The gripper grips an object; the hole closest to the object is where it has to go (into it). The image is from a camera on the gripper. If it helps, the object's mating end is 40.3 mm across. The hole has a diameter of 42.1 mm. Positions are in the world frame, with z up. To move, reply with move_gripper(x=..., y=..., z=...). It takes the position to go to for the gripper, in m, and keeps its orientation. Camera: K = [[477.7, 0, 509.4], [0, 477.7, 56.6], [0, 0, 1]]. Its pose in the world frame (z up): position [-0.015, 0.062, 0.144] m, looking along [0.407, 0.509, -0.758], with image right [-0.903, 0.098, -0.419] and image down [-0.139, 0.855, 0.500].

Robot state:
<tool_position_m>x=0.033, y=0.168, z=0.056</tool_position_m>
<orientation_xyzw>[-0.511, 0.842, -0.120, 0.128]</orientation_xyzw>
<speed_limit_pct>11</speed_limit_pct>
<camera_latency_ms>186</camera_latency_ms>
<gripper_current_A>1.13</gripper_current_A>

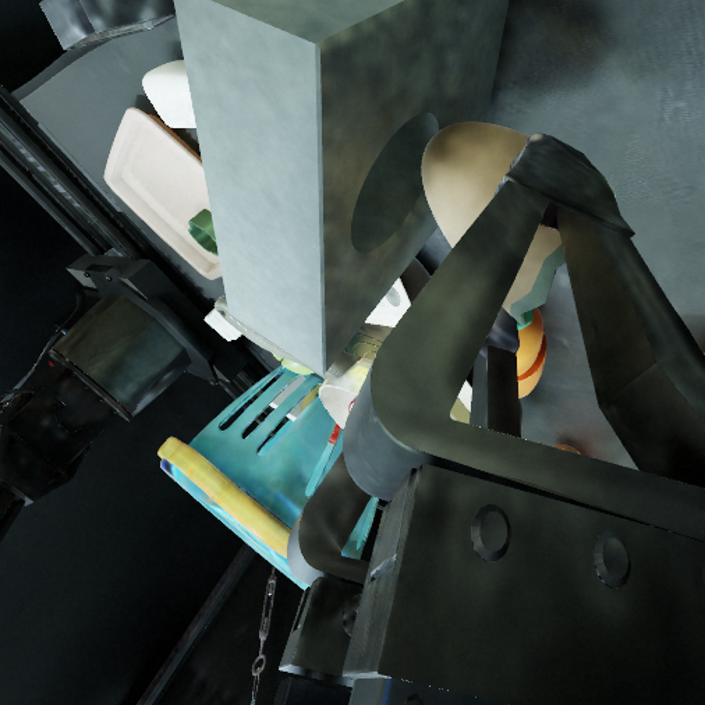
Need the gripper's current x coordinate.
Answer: 0.033 m
